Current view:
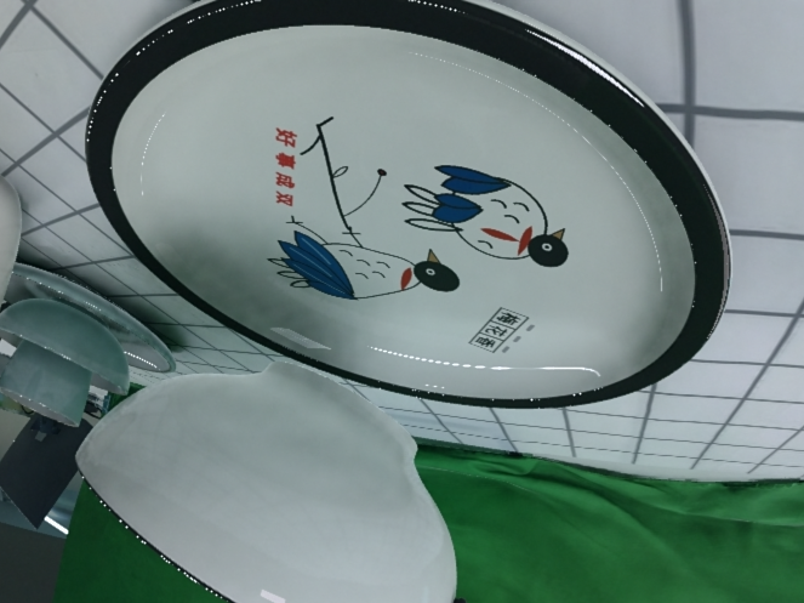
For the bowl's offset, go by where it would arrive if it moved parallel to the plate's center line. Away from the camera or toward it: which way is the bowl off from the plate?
away
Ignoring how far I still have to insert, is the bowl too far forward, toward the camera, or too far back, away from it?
It's too far back.
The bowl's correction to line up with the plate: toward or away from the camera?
Toward
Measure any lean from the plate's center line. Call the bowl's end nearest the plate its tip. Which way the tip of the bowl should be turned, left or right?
It should be turned to the left.
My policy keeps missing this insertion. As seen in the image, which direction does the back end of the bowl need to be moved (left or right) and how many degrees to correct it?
Right, 13 degrees
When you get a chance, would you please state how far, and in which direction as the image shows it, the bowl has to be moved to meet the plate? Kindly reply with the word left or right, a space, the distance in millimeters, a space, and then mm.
right 1.0 mm
